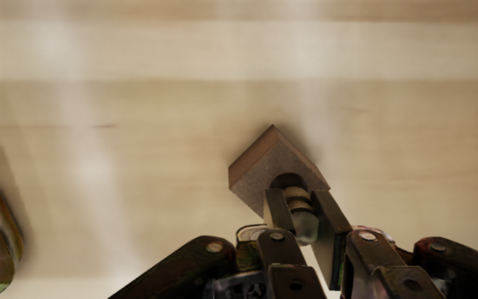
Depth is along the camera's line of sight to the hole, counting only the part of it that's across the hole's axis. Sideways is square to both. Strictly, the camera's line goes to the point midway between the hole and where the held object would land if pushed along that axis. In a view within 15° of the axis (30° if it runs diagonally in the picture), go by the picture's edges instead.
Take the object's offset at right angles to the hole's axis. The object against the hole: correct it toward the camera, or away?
toward the camera
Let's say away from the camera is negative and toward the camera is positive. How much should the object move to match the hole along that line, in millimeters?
+2.0 mm
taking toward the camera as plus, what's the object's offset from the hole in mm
-2.0 mm
